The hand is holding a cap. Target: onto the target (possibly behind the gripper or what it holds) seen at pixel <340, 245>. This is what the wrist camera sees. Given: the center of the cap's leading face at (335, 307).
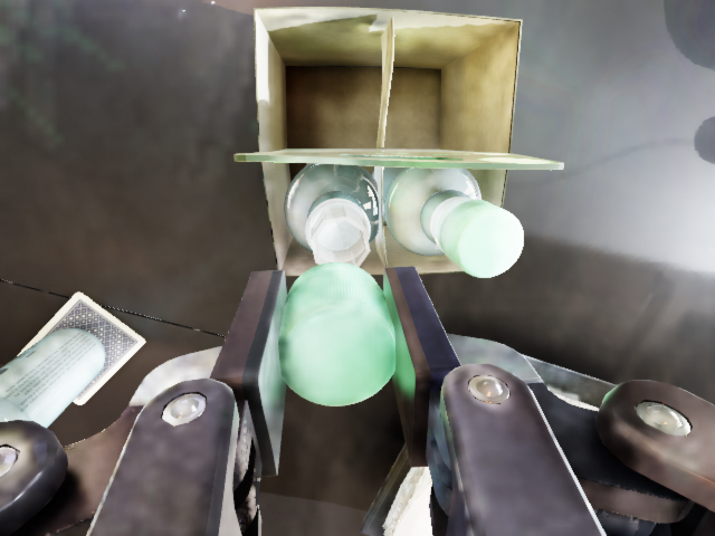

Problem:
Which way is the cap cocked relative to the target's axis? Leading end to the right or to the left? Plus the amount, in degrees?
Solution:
0.3° right

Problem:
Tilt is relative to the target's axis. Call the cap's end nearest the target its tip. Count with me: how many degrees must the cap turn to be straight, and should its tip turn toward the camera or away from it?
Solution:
2.2 degrees, away from the camera.

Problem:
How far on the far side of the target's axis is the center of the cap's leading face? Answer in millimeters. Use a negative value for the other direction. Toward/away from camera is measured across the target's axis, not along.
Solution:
+6.1

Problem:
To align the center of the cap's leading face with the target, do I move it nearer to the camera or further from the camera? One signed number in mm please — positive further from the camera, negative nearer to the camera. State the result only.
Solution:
-6.1

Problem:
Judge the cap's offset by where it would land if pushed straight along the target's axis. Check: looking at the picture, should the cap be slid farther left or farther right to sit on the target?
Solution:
Farther right
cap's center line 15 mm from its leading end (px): (337, 338)
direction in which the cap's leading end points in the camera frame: [-0.08, -0.36, 0.93]
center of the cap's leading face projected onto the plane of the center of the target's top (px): (332, 264)
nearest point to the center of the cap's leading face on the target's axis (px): (347, 283)
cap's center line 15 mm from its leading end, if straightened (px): (337, 336)
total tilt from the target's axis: 2.3°
